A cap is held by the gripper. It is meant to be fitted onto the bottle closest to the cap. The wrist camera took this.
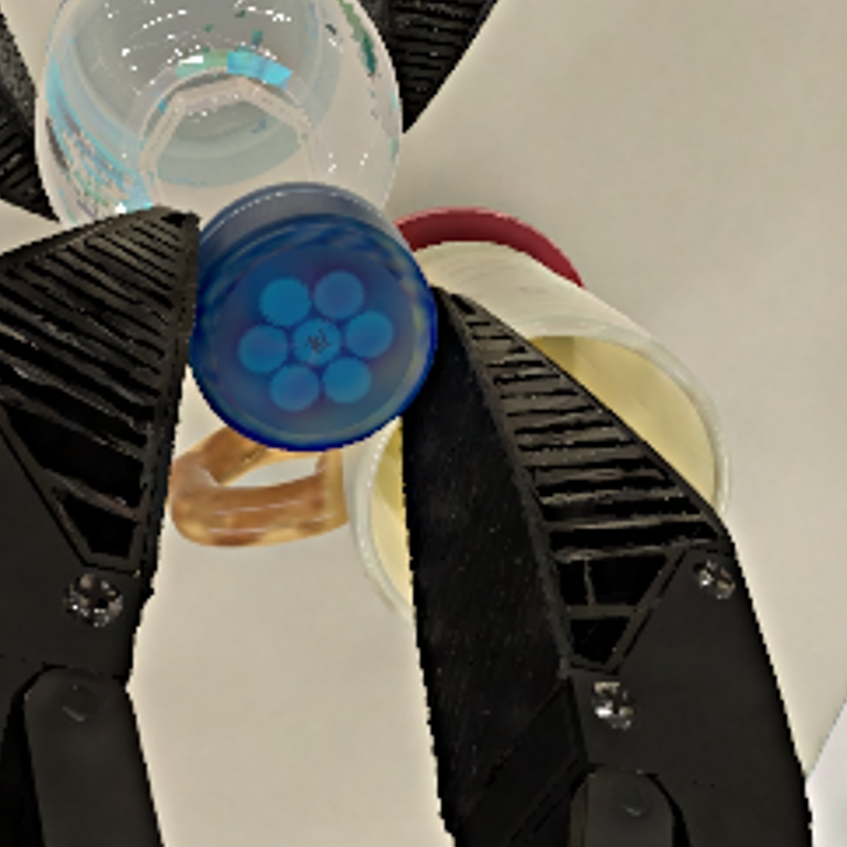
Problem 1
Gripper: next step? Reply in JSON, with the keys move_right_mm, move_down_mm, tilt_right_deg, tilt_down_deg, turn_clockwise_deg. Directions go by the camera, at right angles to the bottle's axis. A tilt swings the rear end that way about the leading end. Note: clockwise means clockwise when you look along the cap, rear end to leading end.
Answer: {"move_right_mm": -6.5, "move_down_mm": -11.5, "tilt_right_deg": -2, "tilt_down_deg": -2, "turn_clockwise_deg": 0}
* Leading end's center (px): (298, 297)
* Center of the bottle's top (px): (235, 180)
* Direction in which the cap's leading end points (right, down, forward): [-0.23, -0.33, 0.92]
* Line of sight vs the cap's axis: 20°
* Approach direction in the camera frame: [-0.20, -0.30, 0.93]
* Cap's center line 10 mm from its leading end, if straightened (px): (306, 321)
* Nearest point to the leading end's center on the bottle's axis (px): (243, 213)
